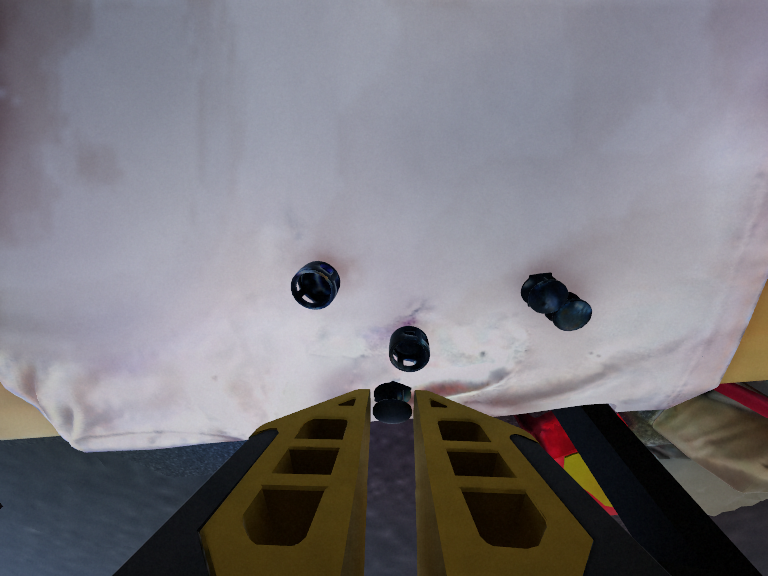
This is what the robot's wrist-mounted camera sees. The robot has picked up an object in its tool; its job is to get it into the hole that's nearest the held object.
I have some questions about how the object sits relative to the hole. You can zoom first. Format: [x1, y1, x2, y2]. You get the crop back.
[320, 330, 460, 470]
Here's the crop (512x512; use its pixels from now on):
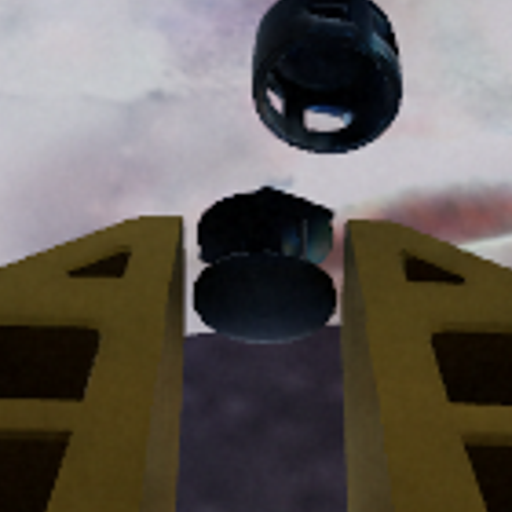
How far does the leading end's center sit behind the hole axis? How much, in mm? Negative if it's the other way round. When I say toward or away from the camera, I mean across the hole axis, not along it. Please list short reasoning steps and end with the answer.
Leading end at (264, 230), hole at (327, 97)
Gap along the axis ≈ 14.0 mm
Pushed straight in, it lands at (269, 132)
Its miss has a component of 36.3 px away from the viewer
Scale that way ≈ 7.45 px/mm
Offset = 36.3 / 7.45 = 4.9 mm
Answer: 4.9
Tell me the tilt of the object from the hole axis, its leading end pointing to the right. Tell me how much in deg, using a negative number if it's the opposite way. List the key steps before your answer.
Leading end at (264, 230)
10 mm back along its center line: (264, 334)
If it were straight, that would be at (260, 319)
The difference has a component of 3.1 px to the right
At about 11.52 px/mm, that's 3.1 / 11.52 = 0.3 mm
Its back end leans asin(0.3 / 10) = 2° that way, so its leading end points to the left
Answer: -2
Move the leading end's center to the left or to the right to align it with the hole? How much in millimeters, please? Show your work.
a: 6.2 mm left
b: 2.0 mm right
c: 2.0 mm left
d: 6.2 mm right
Leading end at (264, 230), hole at (327, 97)
Gap along the axis ≈ 14.0 mm
Pushed straight in, it lands at (269, 132)
Its miss has a component of 57.5 px to the left
Scale that way ≈ 9.26 px/mm
Offset = 57.5 / 9.26 = 6.2 mm
Answer: d
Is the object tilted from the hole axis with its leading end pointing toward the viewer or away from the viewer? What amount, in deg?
12 deg toward
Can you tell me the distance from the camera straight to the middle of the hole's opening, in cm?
10.5 cm
